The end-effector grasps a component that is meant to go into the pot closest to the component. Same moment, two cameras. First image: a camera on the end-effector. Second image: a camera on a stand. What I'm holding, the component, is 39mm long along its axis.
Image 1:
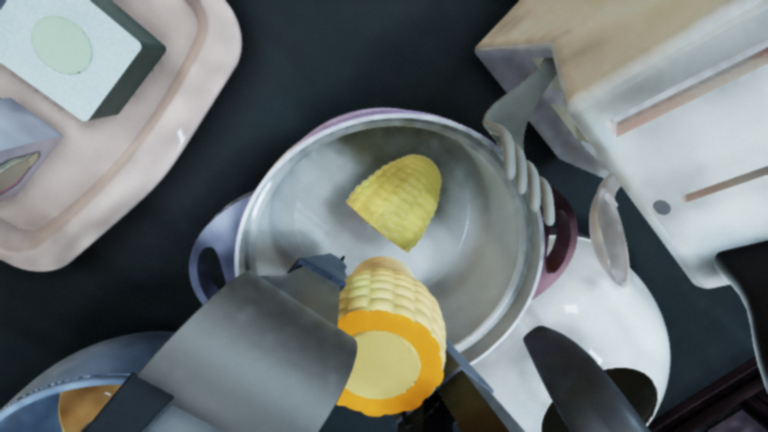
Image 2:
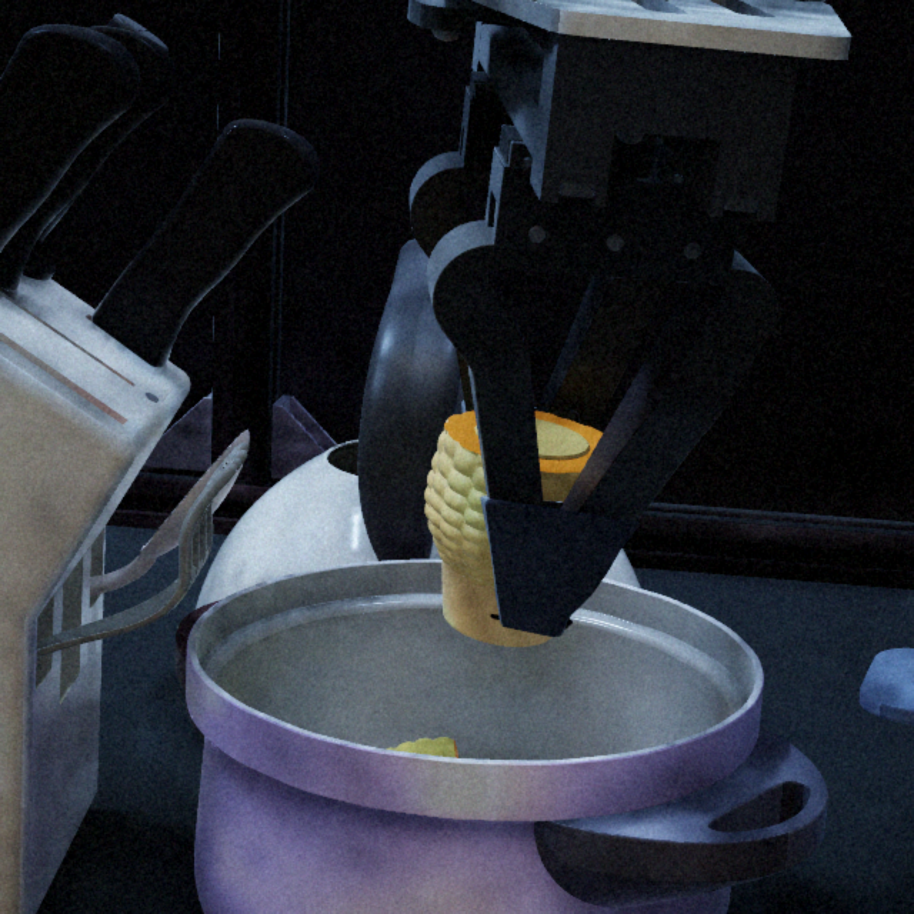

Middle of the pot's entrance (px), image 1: (395, 271)
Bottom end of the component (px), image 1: (382, 284)
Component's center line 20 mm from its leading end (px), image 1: (380, 320)
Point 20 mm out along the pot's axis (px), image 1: (405, 303)
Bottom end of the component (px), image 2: (499, 622)
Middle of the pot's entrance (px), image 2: (475, 651)
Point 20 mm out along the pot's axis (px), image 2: (480, 553)
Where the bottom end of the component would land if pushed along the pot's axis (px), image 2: (497, 659)
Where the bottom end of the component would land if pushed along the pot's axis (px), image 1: (379, 273)
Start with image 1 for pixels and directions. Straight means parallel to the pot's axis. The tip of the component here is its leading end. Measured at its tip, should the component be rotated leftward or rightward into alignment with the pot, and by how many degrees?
Leftward, 9°
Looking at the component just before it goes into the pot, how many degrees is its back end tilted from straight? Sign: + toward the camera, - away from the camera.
+2°
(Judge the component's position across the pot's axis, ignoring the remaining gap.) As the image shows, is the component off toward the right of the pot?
No
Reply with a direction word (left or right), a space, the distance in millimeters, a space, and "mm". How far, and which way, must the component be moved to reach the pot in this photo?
right 5.7 mm
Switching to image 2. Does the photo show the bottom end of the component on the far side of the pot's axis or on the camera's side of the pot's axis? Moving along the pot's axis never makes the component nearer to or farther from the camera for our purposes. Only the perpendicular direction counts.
Camera's side
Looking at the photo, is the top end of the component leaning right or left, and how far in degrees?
Right, 6°
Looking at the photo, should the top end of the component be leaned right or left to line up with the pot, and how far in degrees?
Left, 6°
